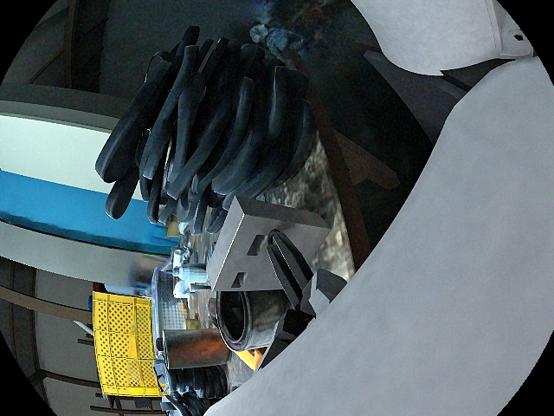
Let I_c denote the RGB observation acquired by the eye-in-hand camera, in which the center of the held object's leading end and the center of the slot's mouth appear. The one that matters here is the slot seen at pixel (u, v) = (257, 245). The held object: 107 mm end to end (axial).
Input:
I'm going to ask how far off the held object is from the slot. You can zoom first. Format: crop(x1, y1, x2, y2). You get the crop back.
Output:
crop(210, 170, 340, 300)
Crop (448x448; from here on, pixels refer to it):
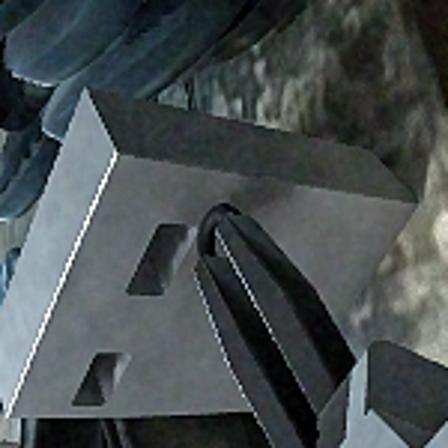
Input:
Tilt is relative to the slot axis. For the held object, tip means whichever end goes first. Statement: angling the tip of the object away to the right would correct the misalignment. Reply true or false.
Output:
false
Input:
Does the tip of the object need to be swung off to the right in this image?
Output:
No.
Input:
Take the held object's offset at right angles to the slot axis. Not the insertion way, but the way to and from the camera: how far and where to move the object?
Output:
7 mm farther from the camera
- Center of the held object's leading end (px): (207, 216)
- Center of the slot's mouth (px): (161, 261)
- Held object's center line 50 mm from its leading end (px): (308, 393)
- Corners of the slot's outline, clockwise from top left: (159, 222), (200, 226), (163, 296), (124, 294)
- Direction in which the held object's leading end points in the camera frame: [-0.36, -0.51, 0.78]
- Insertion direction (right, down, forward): [-0.40, -0.53, 0.75]
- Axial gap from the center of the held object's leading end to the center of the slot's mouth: 2 mm
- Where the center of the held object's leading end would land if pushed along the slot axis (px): (204, 212)
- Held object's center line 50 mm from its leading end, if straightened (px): (318, 395)
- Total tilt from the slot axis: 3°
